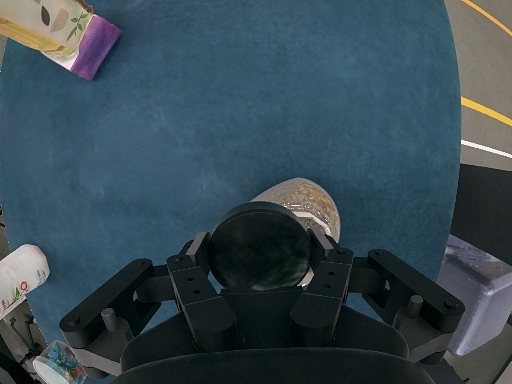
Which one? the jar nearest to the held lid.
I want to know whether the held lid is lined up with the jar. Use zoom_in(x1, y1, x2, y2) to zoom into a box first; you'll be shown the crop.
zoom_in(140, 90, 420, 370)
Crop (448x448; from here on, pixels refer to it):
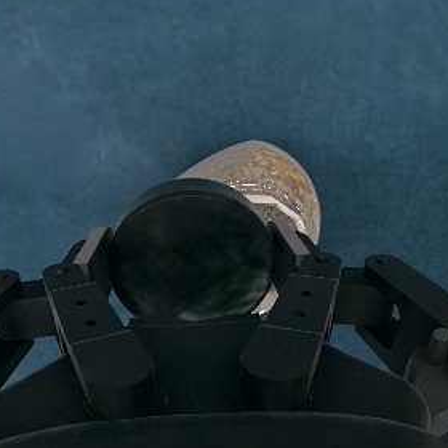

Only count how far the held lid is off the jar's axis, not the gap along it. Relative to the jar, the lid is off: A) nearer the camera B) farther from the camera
A

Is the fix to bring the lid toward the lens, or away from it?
Away from the lens, 18.0 mm.

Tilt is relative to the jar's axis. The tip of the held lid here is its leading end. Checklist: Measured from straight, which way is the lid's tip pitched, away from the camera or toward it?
The tip is pitched 4.7° toward the camera.

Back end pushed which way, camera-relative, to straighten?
Toward the camera.

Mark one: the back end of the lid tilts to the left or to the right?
left

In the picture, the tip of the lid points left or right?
right
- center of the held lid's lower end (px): [191, 252]
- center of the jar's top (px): [252, 262]
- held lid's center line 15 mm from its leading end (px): [192, 272]
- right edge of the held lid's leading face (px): [267, 230]
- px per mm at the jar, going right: 2.3
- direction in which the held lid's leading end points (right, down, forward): [-0.01, -0.28, 0.96]
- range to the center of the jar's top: 17.3 cm
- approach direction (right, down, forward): [-0.04, -0.18, 0.98]
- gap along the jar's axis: 9.9 mm
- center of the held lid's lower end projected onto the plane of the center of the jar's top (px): [189, 242]
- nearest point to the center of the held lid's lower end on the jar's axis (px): [257, 272]
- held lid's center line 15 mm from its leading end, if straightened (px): [193, 268]
